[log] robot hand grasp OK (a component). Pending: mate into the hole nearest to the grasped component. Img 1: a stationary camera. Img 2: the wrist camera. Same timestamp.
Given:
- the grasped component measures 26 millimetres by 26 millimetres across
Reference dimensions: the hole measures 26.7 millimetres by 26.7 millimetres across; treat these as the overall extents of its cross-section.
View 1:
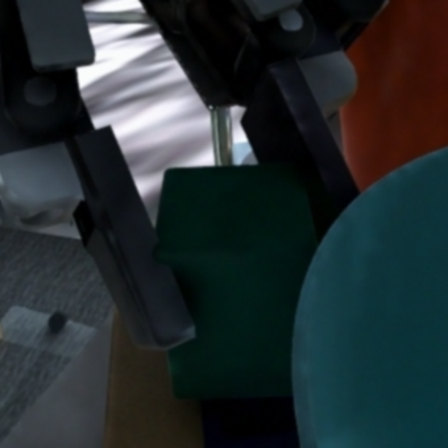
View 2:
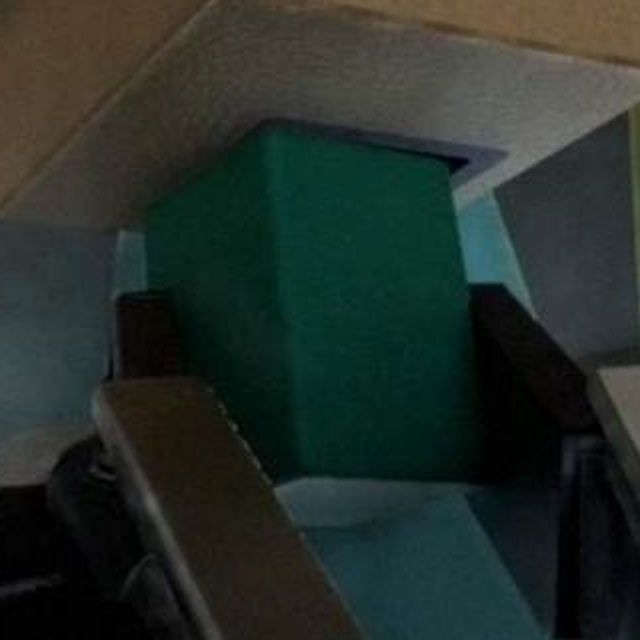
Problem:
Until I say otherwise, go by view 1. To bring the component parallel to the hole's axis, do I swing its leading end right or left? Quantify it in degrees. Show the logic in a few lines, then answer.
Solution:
Leading end at [240, 345]
30 mm back along its center line: [234, 229]
If it were straight, that would be at [232, 228]
The difference has a component of 1.8 px right
At about 5.65 px/mm, that's 1.8 / 5.65 = 0.3 mm
Its tail end leans asin(0.3 / 30) = 1° that way, so its leading end points left
So: right, 1 degree
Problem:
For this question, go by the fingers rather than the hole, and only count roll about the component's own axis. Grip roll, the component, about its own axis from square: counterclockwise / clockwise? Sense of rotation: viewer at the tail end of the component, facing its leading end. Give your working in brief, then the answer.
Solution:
Across its leading end, its midline runs from [177, 348] to [304, 343]
Square in the fingers, that would run from [182, 371] to [293, 321]
So it's rolled about 27° clockwise
So: clockwise
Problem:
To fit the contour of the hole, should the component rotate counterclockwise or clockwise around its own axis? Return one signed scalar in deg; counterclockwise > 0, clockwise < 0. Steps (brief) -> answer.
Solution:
Across its leading end, its midline runs from [177, 348] to [304, 343]
Matched to the hole, that would run from [177, 353] to [302, 338]
So it's rolled about 6° clockwise
So: 6
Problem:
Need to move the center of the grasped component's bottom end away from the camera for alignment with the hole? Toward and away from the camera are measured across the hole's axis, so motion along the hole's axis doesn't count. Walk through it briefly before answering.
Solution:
View 1: leading end at [240, 345], hole at [281, 370]
View 2: leading end at [291, 182], hole at [319, 188]
Let g be the gap along the axis, d the offset away from view 1's camera, and s the offset to the right in view 1
s ≈ -8.2 mm
In view 1 it looks 4.7 mm out along the axis: 0.63 g + 0.77 d + 0.04 s = 4.7
In view 2 it looks -1.0 mm out along the axis: 0.93 g - 0.27 d + 0.24 s = -1.0
Solving: g = 2.4 mm, d = 4.6 mm
So: no
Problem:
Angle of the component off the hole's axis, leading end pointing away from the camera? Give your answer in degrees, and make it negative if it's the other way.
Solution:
0
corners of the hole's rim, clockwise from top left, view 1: [209, 329], [330, 314], [368, 420], [222, 440]
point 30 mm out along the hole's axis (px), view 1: [280, 254]
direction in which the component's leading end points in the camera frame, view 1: [0.05, 0.84, 0.54]
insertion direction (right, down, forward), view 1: [0.06, 0.84, 0.54]
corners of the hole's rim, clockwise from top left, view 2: [171, 216], [279, 131], [476, 159], [353, 236]
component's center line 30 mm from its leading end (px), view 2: [322, 446]
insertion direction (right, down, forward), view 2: [-0.07, -0.90, 0.43]
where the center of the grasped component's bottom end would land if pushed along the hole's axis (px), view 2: [289, 163]
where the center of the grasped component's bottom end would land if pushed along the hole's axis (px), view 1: [240, 353]
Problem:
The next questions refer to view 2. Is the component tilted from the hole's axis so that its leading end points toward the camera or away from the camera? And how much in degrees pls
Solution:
toward, 1 degree
